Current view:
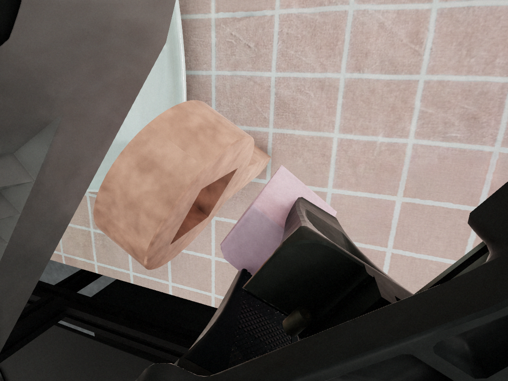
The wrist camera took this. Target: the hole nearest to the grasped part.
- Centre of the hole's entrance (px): (205, 204)
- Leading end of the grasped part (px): (248, 207)
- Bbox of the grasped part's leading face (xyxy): [214, 164, 281, 251]
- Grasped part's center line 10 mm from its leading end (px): (266, 220)
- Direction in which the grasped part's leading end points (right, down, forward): [-0.79, -0.61, 0.01]
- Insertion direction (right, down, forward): [-0.79, -0.60, 0.13]
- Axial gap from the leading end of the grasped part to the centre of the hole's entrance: 20 mm
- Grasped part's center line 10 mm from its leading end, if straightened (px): (266, 220)
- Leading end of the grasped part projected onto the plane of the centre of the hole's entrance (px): (214, 180)

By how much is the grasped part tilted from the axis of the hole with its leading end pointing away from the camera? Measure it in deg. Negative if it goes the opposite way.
-7

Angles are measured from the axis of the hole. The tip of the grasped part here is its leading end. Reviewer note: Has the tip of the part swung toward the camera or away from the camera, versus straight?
The tip has swung 7° toward the camera.

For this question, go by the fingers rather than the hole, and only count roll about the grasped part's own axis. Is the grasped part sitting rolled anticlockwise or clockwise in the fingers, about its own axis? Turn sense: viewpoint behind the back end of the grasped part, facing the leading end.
Anticlockwise

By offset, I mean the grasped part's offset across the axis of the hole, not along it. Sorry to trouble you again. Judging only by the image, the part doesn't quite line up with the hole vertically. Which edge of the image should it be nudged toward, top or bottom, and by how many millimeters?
Bottom, 12 mm

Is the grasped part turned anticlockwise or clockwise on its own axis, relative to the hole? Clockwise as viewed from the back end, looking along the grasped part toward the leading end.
Anticlockwise

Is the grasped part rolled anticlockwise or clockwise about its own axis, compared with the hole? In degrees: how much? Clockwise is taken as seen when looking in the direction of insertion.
Anticlockwise, 10 degrees

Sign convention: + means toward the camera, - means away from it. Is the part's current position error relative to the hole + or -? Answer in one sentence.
The error is +.

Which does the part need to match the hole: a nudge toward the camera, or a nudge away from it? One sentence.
It needs a nudge away from the camera.
